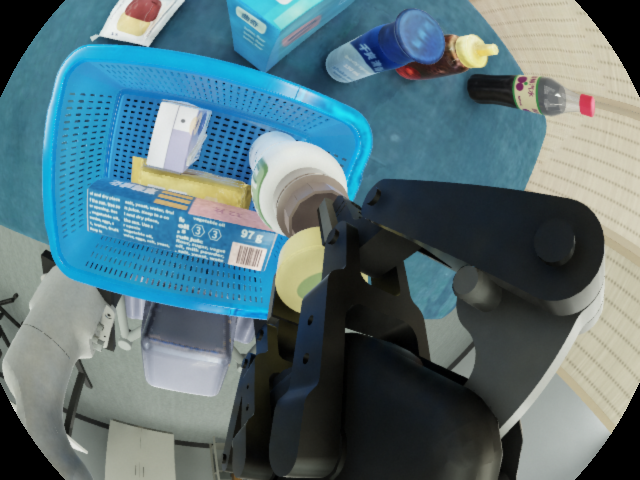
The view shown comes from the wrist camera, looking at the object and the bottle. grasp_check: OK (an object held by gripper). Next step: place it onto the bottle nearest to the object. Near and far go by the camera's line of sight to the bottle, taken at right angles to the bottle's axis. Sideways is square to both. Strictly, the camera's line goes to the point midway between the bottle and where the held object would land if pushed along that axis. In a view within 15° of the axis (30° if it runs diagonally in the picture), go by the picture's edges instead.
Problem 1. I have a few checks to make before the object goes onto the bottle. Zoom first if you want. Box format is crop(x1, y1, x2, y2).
crop(260, 150, 460, 350)
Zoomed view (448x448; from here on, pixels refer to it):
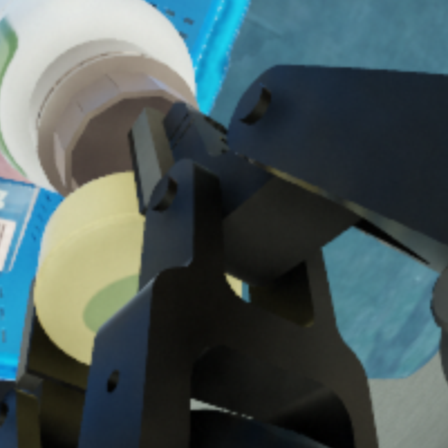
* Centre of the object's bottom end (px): [134, 251]
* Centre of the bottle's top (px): [139, 163]
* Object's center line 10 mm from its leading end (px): [137, 280]
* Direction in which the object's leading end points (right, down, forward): [-0.06, -0.50, 0.86]
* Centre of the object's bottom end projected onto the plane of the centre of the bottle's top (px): [121, 226]
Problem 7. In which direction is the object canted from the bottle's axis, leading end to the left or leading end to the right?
Right
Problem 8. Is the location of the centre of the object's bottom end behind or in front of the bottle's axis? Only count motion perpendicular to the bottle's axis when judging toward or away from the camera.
Behind
